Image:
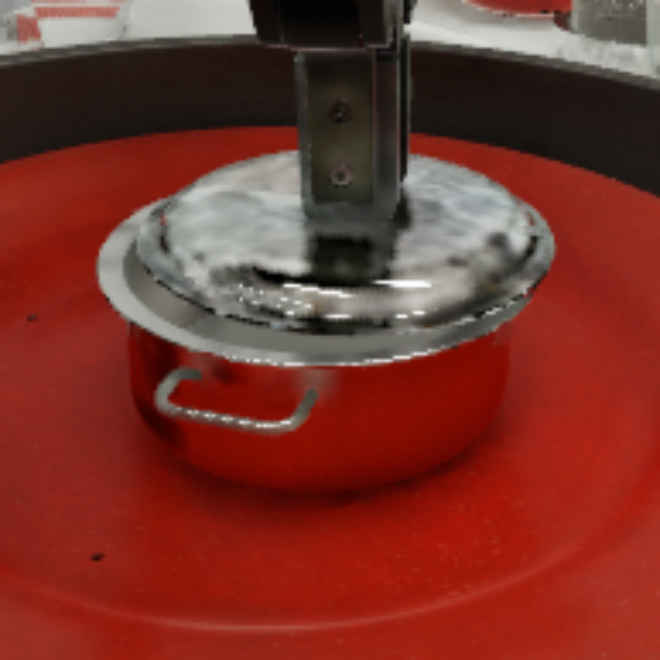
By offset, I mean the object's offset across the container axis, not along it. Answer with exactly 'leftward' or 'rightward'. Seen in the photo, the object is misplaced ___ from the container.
rightward

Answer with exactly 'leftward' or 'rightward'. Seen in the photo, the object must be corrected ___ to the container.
leftward

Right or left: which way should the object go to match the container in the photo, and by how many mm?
Left, 6.0 mm

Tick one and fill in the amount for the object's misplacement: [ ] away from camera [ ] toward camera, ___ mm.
Away from camera, 5.8 mm
